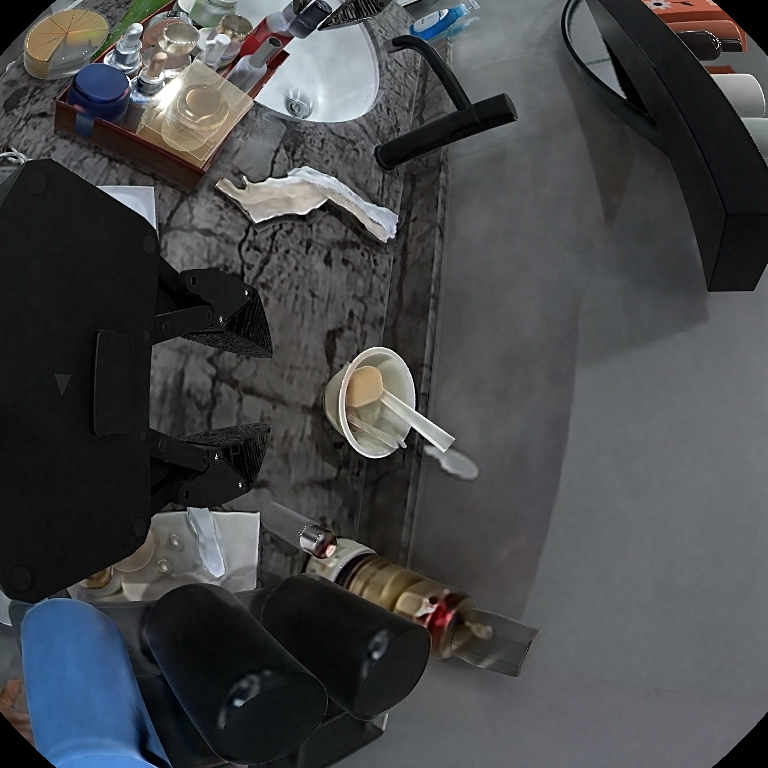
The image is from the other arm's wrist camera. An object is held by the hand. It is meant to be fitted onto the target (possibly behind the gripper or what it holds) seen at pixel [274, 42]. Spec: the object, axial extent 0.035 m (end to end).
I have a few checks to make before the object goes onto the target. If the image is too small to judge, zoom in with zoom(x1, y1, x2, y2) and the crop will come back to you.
zoom(220, 0, 320, 100)
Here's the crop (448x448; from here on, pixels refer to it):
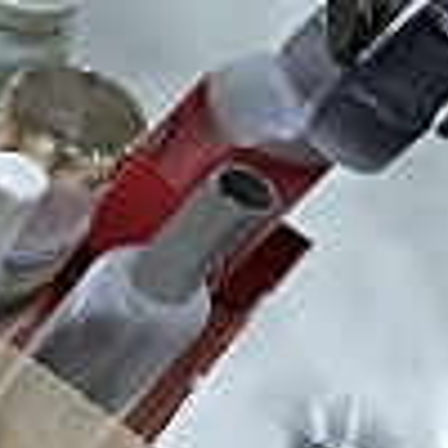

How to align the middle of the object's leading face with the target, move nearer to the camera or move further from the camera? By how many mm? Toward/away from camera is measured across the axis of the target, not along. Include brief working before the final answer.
Leading end at [344, 138], target at [245, 189]
Gap along the axis ≈ 21.7 mm
Pushed straight on, it lands at [276, 204]
Its miss has a component of 5.6 px further from the camera
Scale that way ≈ 2.72 px/mm
Offset = 5.6 / 2.72 = 2.1 mm
Answer: Nearer, 2.1 mm
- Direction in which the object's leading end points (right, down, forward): [-0.74, 0.02, 0.67]
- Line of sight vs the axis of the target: 57 deg
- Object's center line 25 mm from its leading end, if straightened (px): [431, 60]
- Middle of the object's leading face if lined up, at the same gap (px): [313, 121]
